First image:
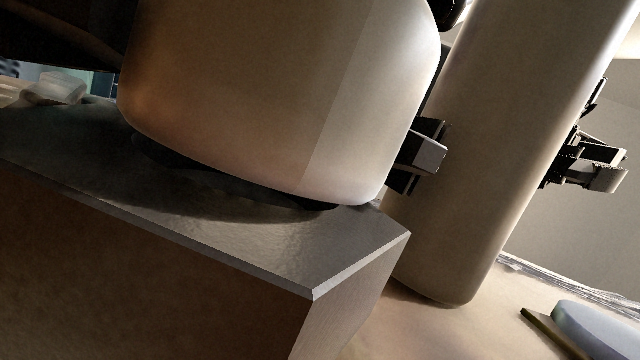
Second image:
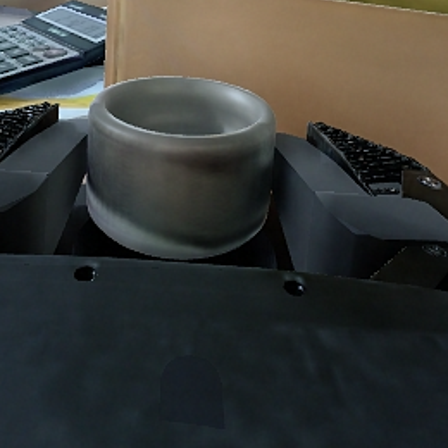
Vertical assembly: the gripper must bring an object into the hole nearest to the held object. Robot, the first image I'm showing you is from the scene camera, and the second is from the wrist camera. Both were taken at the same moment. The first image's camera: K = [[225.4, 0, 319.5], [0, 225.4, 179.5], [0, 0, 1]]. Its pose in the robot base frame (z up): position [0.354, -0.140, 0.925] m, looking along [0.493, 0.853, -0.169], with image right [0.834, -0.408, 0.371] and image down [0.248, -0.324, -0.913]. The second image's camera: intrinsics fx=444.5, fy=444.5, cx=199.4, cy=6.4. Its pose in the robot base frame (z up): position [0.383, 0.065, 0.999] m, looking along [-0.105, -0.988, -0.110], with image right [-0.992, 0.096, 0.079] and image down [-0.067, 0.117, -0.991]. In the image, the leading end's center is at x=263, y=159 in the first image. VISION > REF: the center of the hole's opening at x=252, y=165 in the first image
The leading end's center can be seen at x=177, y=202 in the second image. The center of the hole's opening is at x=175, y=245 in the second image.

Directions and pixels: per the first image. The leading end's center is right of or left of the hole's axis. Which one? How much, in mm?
right, 2 mm
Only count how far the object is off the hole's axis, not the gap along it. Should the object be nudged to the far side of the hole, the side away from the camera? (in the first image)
Yes
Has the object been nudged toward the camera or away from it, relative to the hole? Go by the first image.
Toward it
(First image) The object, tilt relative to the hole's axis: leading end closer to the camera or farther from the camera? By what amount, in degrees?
closer, 1.3 deg
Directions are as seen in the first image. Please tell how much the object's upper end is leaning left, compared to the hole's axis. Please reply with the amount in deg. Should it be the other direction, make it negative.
-0.3
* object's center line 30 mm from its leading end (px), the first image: x=303, y=48
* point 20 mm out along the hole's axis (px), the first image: x=272, y=107
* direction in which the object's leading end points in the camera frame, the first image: [-0.37, 0.92, 0.15]
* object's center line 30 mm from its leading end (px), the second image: x=183, y=119
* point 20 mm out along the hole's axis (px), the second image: x=180, y=185
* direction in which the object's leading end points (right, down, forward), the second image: [-0.07, 0.99, 0.13]
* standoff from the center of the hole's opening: 6 mm
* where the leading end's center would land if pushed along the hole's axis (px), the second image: x=176, y=218
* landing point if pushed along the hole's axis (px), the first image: x=256, y=179
